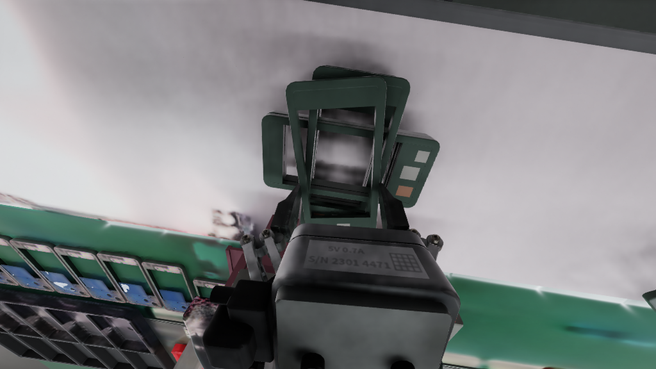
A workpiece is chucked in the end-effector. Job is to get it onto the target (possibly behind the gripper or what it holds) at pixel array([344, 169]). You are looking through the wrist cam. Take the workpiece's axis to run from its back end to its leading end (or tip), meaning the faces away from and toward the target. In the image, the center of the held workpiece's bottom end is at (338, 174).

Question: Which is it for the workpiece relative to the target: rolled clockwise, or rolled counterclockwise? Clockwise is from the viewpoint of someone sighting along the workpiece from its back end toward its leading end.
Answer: Counterclockwise
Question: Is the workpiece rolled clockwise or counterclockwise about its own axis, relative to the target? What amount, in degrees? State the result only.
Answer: Counterclockwise, 11 deg
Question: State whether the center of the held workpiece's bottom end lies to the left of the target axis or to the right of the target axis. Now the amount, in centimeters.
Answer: Left, 0.5 cm
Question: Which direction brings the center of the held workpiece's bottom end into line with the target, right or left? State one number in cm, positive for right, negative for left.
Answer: 0.5
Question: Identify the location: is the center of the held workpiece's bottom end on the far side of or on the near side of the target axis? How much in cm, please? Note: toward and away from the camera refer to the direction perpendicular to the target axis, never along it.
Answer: Far side, 0.5 cm
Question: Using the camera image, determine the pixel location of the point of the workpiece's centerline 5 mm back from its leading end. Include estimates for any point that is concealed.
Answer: (338, 176)
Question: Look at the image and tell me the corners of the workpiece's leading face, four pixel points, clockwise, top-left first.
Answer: (285, 81), (386, 74), (374, 237), (308, 237)
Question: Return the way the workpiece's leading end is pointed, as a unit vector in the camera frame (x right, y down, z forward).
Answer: [0.06, -0.50, 0.86]
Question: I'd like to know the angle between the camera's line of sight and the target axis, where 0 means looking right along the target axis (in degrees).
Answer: 26 deg
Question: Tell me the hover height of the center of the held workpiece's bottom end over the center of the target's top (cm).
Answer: 0.1 cm
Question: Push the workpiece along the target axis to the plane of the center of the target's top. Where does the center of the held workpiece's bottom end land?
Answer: (338, 174)
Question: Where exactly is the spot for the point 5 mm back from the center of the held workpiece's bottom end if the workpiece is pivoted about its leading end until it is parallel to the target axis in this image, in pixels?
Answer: (338, 177)
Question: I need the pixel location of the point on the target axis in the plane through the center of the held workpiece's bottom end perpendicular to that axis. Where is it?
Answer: (344, 170)
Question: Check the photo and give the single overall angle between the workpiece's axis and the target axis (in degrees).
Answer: 1 deg
